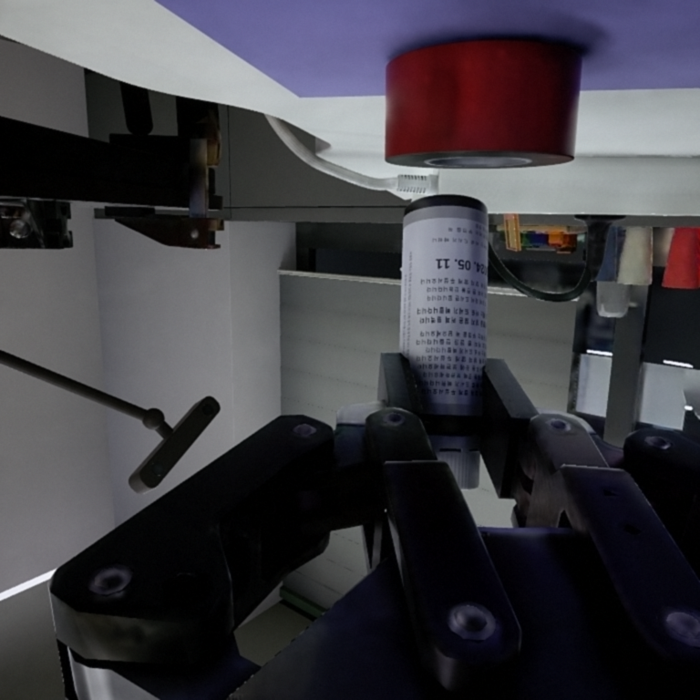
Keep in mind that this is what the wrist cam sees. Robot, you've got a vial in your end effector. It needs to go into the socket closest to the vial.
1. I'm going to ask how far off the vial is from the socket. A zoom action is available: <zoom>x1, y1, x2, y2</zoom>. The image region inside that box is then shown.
<zoom>250, 70, 660, 480</zoom>
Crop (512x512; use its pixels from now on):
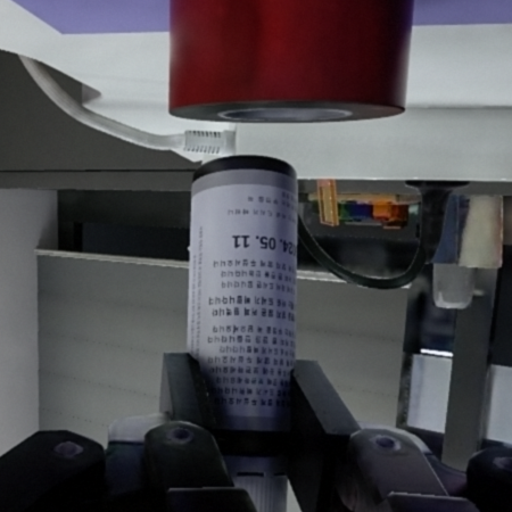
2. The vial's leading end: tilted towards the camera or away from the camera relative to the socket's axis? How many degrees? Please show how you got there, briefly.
If it were straight, the vial would be seen about 89° from end-on
It's seen about 70° from end-on
Its rear end leans 89 - 70 = 19° towards the camera, so its leading end points away from the camera
So: 19 degrees away
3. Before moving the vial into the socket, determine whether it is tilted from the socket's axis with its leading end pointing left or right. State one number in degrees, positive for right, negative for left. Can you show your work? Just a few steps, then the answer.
Leading end at (244, 171)
50 mm back along its center line: (239, 389)
If it were straight, that would be at (234, 382)
The difference has a component of 6.4 px right
At about 4.35 px/mm, that's 6.4 / 4.35 = 1.5 mm
Its rear end leans asin(1.5 / 50) = 2° that way, so its leading end points left
So: -2
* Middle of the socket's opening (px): (283, 114)
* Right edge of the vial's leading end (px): (297, 170)
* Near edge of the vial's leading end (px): (243, 152)
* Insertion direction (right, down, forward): [0.01, -0.98, -0.22]
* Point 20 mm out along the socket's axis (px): (278, 205)
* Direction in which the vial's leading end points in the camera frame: [0.04, -0.99, 0.11]
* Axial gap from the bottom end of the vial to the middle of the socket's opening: 12.4 mm
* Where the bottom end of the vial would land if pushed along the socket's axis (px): (247, 114)
